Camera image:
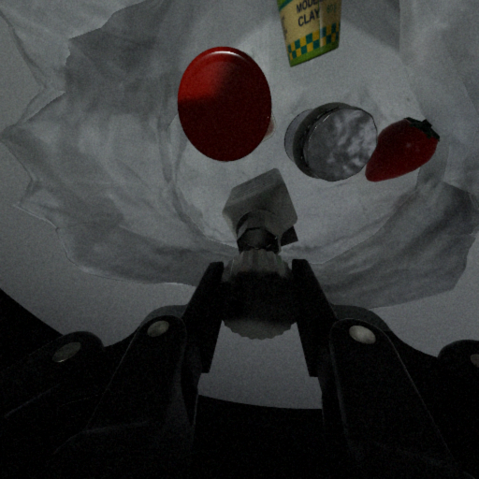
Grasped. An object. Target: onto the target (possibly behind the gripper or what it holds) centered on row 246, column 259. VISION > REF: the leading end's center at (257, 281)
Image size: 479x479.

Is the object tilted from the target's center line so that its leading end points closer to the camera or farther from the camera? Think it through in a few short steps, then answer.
If it were straight, the object would be seen about 42° from end-on
It's seen about 31° from end-on
Its tail end leans 42 - 31 = 11° closer to the camera, so its leading end points farther from the camera
Answer: farther
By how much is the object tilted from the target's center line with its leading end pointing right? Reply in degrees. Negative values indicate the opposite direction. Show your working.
Leading end at (257, 281)
10 mm back along its center line: (257, 293)
If it were straight, that would be at (257, 297)
The difference has a component of 0.3 px right
At about 2.39 px/mm, that's 0.3 / 2.39 = 0.1 mm
Its tail end leans asin(0.1 / 10) = 1° that way, so its leading end points left
Answer: -1
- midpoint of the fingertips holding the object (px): (257, 277)
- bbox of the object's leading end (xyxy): [222, 248, 293, 310]
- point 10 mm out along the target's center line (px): (259, 256)
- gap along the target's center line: 30.7 mm
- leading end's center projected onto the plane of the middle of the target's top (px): (257, 246)
